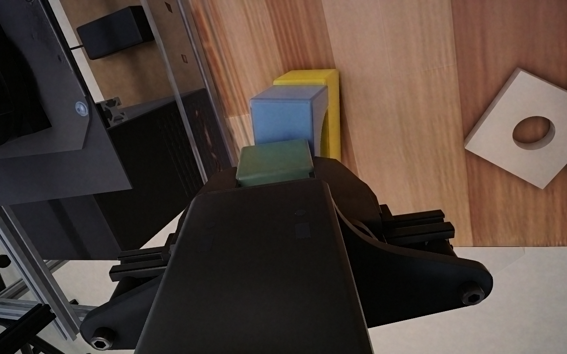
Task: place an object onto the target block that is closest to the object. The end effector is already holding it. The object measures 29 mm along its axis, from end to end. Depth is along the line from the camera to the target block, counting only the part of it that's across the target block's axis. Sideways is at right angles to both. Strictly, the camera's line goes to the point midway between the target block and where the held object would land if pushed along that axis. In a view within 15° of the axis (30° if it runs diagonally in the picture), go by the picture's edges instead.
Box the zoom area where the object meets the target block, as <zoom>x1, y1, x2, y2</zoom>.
<zoom>160, 40, 360, 240</zoom>
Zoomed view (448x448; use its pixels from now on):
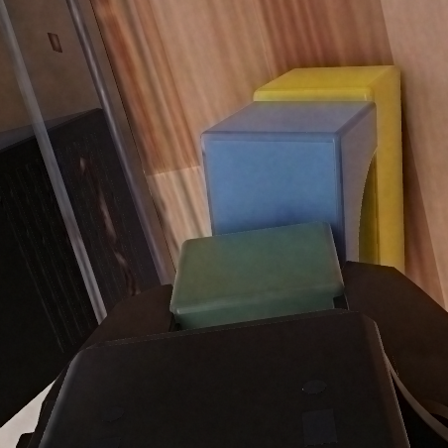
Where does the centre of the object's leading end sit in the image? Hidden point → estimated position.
(265, 292)
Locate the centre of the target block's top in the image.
(278, 276)
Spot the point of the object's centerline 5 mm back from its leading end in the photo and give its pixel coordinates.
(265, 304)
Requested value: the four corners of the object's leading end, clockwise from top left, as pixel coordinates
(180, 237), (329, 217), (343, 343), (206, 361)
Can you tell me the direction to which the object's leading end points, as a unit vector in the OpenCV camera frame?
[-0.03, -0.46, 0.89]
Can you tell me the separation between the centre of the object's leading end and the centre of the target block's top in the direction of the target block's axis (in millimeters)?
7
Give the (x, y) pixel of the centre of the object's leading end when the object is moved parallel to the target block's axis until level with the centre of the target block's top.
(278, 277)
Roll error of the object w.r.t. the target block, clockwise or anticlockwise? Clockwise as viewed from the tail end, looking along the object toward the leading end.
Anticlockwise
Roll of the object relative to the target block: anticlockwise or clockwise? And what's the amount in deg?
3.0° anticlockwise
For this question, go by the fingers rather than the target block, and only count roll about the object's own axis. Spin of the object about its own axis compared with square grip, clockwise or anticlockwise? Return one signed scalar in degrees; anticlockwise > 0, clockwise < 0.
-0.6
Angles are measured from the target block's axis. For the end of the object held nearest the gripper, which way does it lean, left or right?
right
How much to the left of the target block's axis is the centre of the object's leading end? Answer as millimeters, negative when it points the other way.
0
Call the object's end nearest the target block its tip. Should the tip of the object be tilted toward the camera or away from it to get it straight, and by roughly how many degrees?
Toward the camera, 13.5°
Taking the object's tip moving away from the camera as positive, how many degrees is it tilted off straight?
13.5°
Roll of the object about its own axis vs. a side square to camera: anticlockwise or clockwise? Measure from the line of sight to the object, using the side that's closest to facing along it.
Anticlockwise
